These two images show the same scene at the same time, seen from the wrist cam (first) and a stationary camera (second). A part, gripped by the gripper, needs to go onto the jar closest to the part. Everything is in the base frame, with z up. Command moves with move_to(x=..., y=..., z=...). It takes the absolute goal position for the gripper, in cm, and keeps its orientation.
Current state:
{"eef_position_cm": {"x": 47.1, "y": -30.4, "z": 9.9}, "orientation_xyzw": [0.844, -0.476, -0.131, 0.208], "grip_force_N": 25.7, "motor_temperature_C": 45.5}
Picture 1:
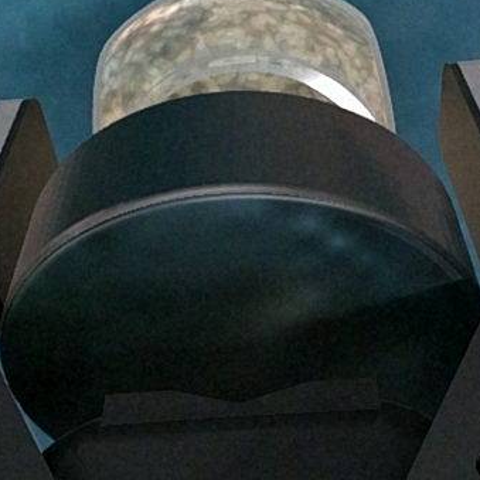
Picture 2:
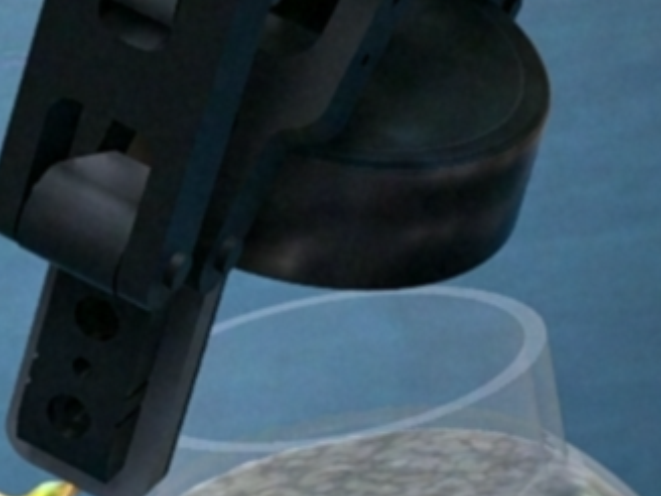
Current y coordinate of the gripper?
-30.4
